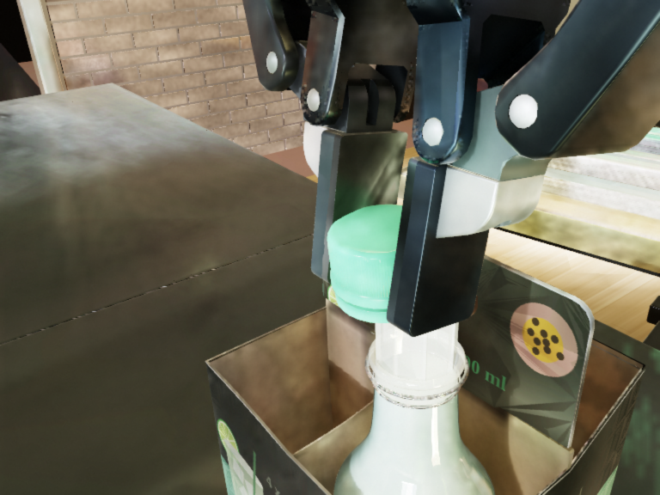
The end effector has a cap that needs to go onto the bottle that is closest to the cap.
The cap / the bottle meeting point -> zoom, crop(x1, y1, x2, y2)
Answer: crop(230, 150, 460, 380)
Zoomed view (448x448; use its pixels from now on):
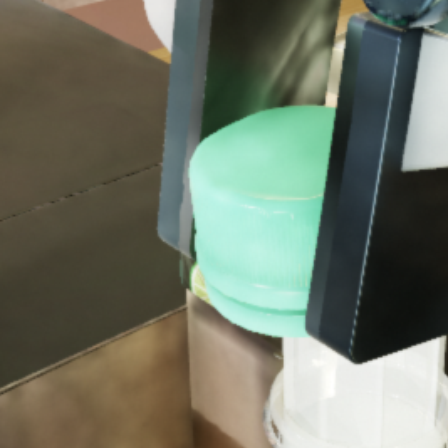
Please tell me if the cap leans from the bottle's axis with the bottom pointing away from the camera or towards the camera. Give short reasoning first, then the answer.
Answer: Bottom at [305, 276]
10 mm back along its center line: [298, 208]
If it were straight, that would be at [304, 206]
The difference has a component of 2.2 px towards the camera
At about 3.97 px/mm, that's 2.2 / 3.97 = 0.6 mm
Its upper end leans asin(0.6 / 10) = 3° that way, so its bottom points away from the camera
Final answer: away
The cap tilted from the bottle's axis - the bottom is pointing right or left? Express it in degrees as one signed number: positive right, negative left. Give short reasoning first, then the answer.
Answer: Bottom at [305, 276]
10 mm back along its center line: [298, 208]
If it were straight, that would be at [304, 206]
The difference has a component of 5.5 px left
At about 8.28 px/mm, that's 5.5 / 8.28 = 0.7 mm
Its upper end leans asin(0.7 / 10) = 4° that way, so its bottom points right
Final answer: 4
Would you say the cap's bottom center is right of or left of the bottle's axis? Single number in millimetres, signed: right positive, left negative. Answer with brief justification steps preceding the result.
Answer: Bottom at [305, 276], bottle at [364, 311]
Gap along the axis ≈ 5.3 mm
Pushed straight on, it lands at [305, 311]
Its miss has a component of 59.5 px left
Scale that way ≈ 7.92 px/mm
Offset = 59.5 / 7.92 = 7.5 mm
Final answer: -7.5
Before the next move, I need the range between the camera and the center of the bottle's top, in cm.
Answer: 14.7 cm
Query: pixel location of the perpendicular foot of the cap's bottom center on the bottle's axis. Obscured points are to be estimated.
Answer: [365, 276]
